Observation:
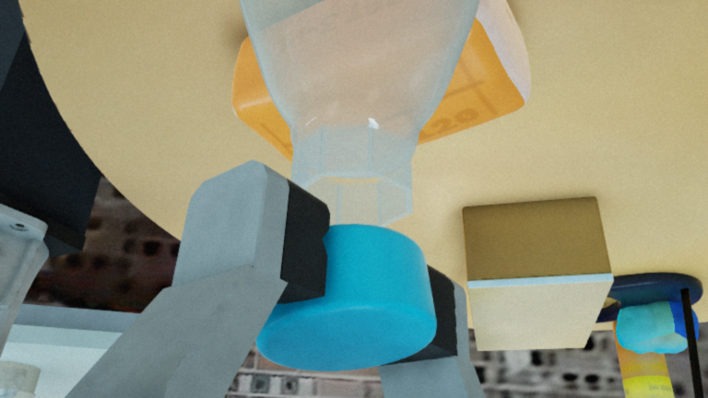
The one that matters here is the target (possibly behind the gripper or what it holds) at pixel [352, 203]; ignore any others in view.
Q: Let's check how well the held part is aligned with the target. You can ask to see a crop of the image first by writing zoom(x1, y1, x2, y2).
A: zoom(220, 68, 550, 398)
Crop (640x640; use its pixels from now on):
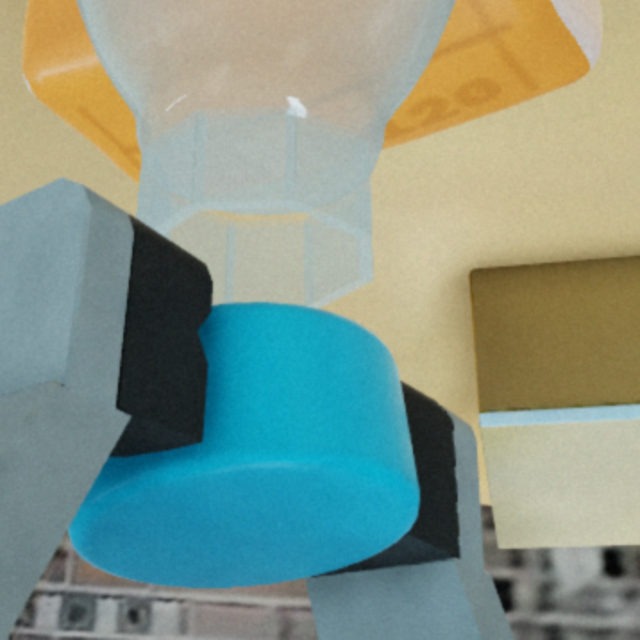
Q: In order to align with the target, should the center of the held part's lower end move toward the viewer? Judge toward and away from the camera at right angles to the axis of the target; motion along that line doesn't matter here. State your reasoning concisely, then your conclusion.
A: Leading end at x=233, y=382, target at x=257, y=262
Gap along the axis ≈ 15.1 mm
Pushed straight on, it lands at x=239, y=244
Its miss has a component of 16.9 px toward the viewer
Scale that way ≈ 4.75 px/mm
Offset = 16.9 / 4.75 = 3.6 mm
=> No
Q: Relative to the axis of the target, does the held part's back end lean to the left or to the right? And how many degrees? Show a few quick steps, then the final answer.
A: Leading end at x=233, y=382
10 mm back along its center line: x=241, y=481
If it were straight, that would be at x=229, y=485
The difference has a component of 12.3 px to the right
At about 11.1 px/mm, that's 12.3 / 11.1 = 1.1 mm
Its back end leans asin(1.1 / 10) = 6° that way, so its leading end points to the left
=> Right, 6 degrees
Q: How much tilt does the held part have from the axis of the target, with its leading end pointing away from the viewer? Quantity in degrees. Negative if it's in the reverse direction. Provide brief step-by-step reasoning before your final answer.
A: Leading end at x=233, y=382
10 mm back along its center line: x=241, y=481
If it were straight, that would be at x=229, y=485
The difference has a component of 3.0 px toward the viewer
At about 3.44 px/mm, that's 3.0 / 3.44 = 0.9 mm
Its back end leans asin(0.9 / 10) = 5° that way, so its leading end points away from the viewer
=> +5
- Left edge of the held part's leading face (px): x=68, y=393
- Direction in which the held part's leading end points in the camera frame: [-0.09, -0.83, 0.56]
